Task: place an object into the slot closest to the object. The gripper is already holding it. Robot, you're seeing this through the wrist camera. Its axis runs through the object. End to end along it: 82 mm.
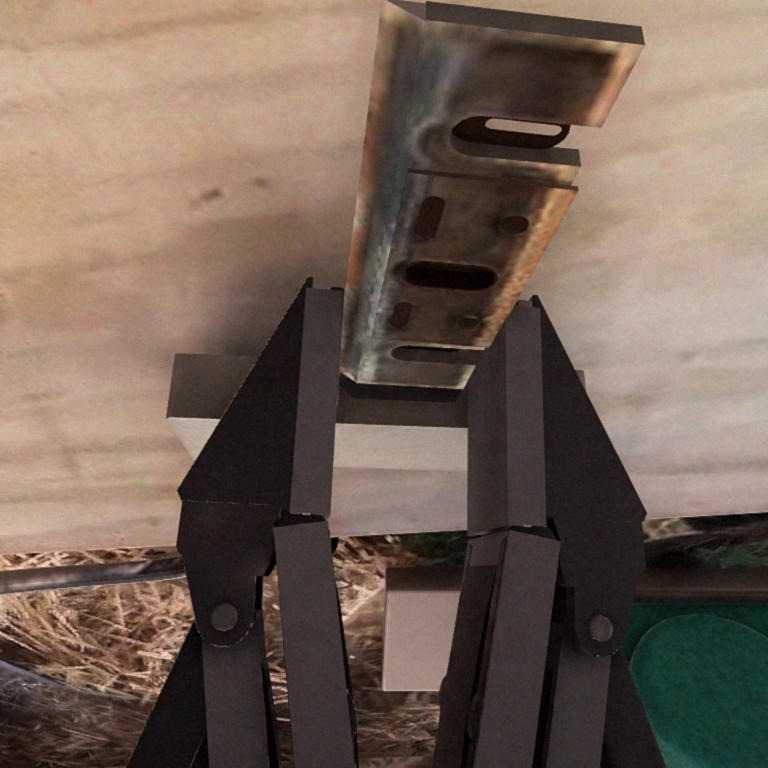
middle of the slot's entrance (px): [399, 388]
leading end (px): [399, 379]
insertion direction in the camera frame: [-0.07, 0.37, 0.93]
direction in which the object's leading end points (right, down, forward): [-0.12, 0.42, 0.90]
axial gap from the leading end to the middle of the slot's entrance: 6.0 mm
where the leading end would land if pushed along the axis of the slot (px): [397, 389]
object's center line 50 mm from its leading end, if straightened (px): [433, 240]

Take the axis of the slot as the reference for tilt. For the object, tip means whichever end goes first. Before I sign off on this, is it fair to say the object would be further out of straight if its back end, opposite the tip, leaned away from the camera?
Yes

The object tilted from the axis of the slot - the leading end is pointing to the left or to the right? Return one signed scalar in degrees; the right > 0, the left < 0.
-2

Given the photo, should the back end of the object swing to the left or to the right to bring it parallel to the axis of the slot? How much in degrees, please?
left, 2°
